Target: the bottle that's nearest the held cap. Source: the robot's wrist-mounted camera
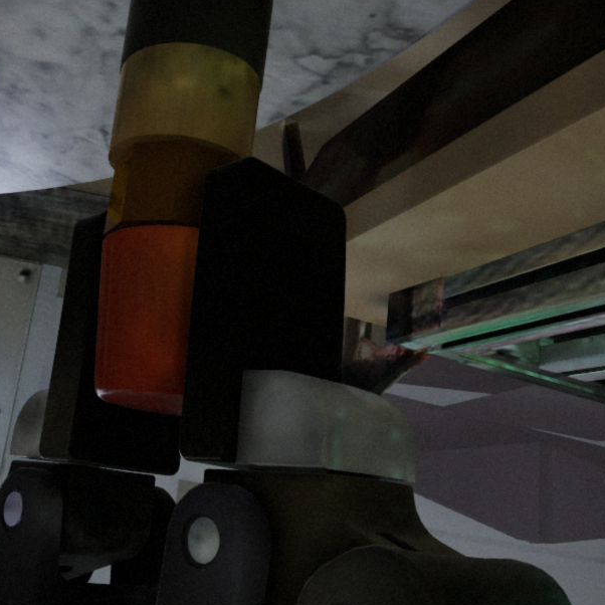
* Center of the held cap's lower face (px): (185, 252)
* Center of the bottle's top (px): (171, 244)
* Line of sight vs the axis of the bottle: 71 degrees
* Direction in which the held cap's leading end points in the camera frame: [0.13, -0.95, 0.29]
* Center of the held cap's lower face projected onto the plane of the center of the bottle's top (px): (185, 248)
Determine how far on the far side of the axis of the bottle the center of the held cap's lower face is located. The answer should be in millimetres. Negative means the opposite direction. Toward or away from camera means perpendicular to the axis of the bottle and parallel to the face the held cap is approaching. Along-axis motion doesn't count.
0.9
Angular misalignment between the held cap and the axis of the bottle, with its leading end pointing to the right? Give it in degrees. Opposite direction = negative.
-1
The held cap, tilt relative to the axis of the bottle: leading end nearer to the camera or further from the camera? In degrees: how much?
1 degree nearer
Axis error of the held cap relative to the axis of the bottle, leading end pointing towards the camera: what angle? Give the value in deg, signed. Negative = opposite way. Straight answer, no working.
1
